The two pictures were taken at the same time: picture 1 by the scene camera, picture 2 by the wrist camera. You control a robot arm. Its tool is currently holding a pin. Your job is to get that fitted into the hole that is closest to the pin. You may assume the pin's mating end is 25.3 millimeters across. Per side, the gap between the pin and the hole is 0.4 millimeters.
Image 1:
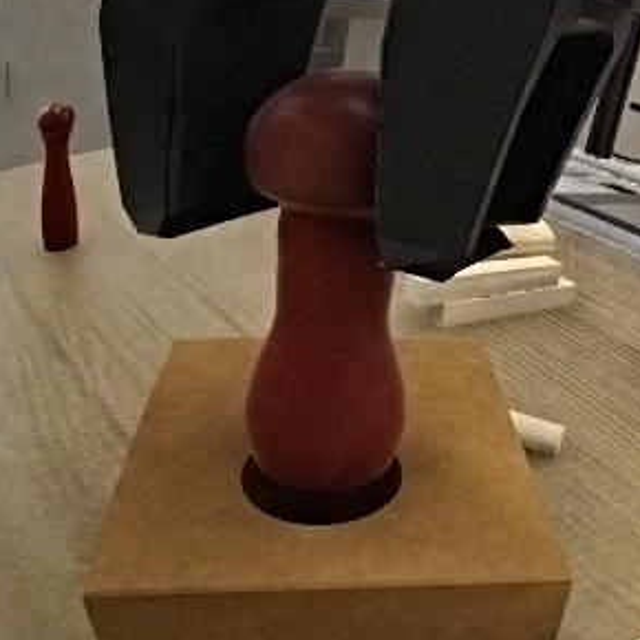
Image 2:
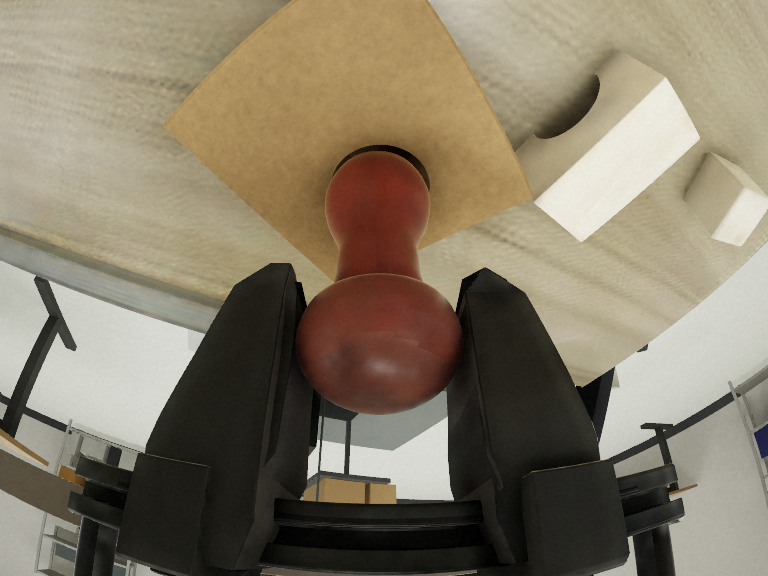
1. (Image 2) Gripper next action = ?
Move the pin 1 mm right and 2 mm away from the camera. Then slide it straight in.
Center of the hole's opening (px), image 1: (321,472)
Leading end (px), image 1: (323,449)
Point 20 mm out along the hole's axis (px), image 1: (323,359)
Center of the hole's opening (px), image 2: (380,188)
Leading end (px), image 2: (377,189)
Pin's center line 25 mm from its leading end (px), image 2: (378,255)
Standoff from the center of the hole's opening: 3 mm
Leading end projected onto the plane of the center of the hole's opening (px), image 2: (377,183)
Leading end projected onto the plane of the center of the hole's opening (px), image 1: (323,465)
